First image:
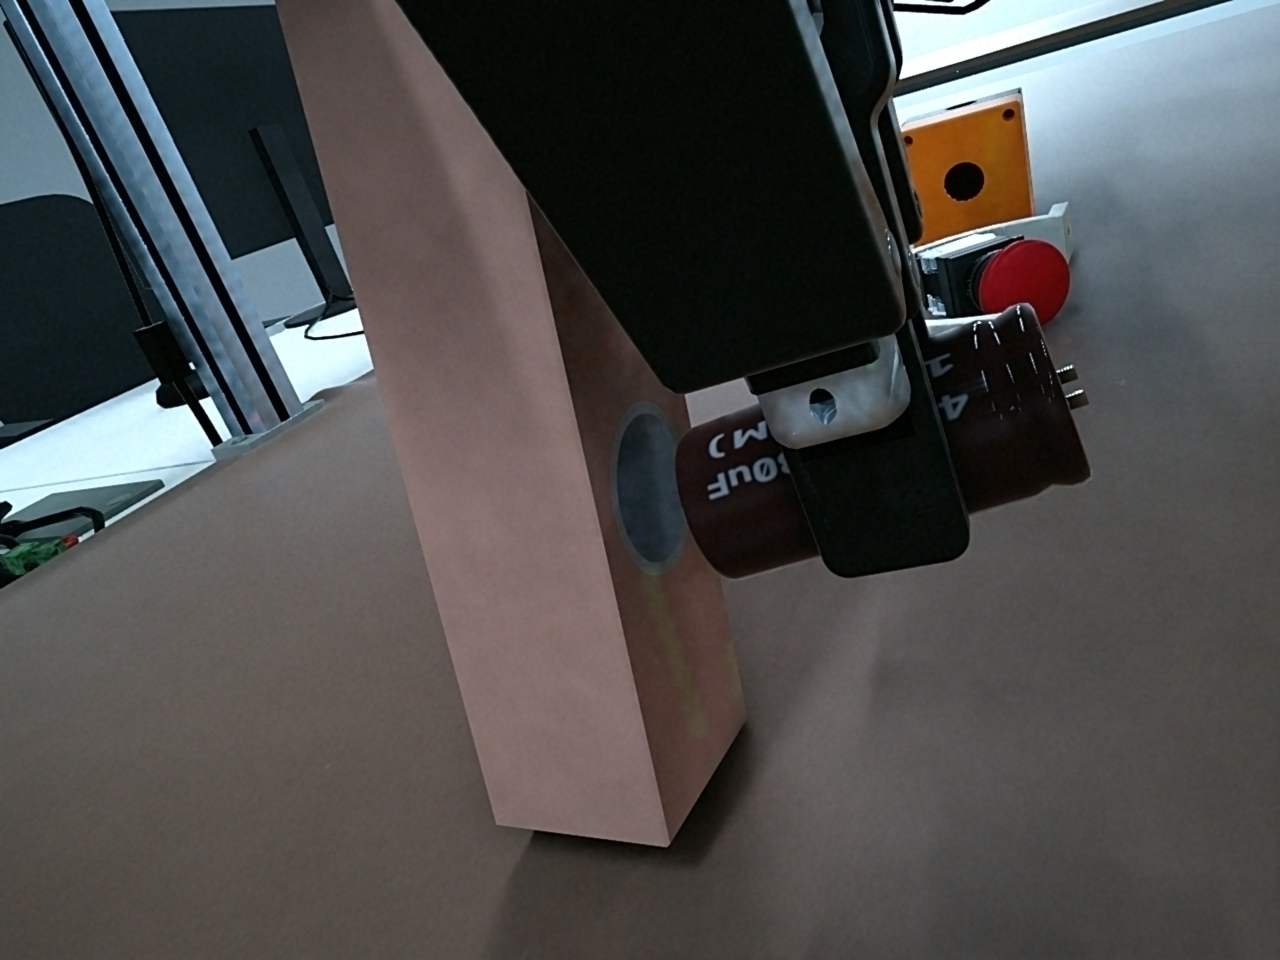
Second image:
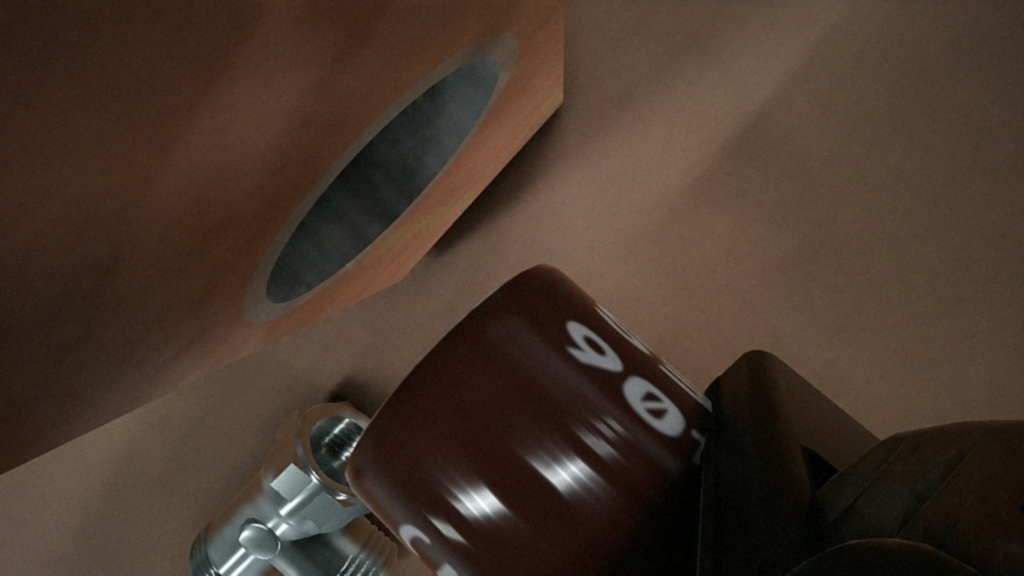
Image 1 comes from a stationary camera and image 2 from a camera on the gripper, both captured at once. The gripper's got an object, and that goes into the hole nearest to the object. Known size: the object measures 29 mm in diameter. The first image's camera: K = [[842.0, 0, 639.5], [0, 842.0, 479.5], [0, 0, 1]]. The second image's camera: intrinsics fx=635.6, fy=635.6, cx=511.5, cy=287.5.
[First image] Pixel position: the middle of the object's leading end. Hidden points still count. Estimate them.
(712, 504)

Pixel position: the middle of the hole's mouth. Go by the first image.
(653, 487)

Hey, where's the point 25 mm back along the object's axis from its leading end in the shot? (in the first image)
(842, 462)

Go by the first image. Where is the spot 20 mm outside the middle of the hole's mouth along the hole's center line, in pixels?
(747, 479)

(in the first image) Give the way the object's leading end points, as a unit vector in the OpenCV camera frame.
[-0.84, 0.30, 0.45]

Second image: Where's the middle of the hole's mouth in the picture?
(390, 186)

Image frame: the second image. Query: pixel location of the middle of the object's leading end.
(451, 367)

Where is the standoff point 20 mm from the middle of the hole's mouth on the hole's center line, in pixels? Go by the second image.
(545, 331)

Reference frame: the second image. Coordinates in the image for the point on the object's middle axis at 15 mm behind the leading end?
(563, 474)

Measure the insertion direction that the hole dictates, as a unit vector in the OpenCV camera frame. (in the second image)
[-0.73, -0.68, -0.03]

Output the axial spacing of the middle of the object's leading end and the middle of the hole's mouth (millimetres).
16.0

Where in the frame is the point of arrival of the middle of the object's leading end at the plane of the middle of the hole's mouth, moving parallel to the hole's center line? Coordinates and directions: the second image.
(332, 257)

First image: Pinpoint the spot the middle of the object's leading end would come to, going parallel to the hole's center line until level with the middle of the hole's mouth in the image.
(635, 510)

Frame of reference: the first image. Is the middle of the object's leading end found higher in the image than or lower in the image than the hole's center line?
Lower

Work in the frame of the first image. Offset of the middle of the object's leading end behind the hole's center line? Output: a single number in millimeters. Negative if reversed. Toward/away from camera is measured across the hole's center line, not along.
-8.7
